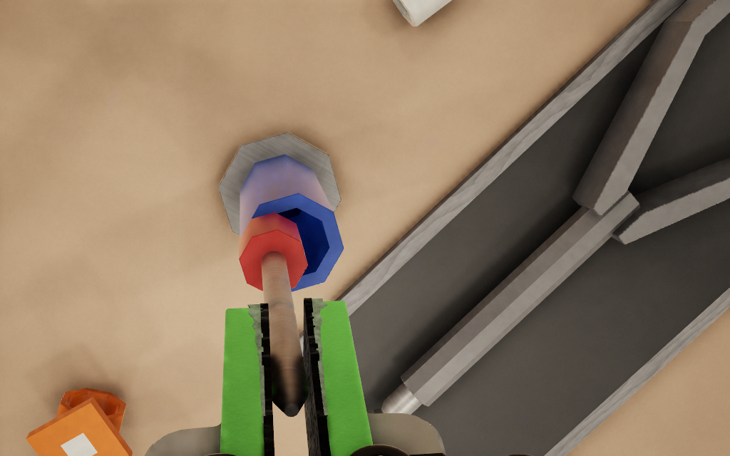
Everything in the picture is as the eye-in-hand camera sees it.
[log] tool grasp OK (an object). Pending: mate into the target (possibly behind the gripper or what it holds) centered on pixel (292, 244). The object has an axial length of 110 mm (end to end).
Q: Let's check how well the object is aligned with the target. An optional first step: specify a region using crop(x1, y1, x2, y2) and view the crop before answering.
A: crop(160, 160, 390, 390)
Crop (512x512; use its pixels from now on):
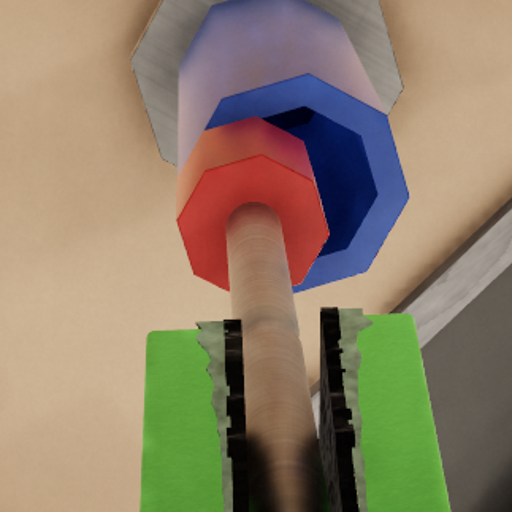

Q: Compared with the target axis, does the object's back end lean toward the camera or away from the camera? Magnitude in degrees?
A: 0 degrees

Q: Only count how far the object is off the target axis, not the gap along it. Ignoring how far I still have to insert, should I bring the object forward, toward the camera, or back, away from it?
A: I should bring it back.

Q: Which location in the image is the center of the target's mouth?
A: (295,187)

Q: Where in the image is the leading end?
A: (248,183)

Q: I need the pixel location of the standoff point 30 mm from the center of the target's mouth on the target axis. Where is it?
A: (310,251)

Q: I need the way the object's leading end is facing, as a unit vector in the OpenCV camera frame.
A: [-0.14, -0.25, 0.96]

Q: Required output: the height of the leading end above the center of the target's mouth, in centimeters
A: 0.10 cm

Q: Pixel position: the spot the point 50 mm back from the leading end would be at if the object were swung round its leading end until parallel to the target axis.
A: (264,301)

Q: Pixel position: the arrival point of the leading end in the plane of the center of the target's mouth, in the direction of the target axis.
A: (247,182)
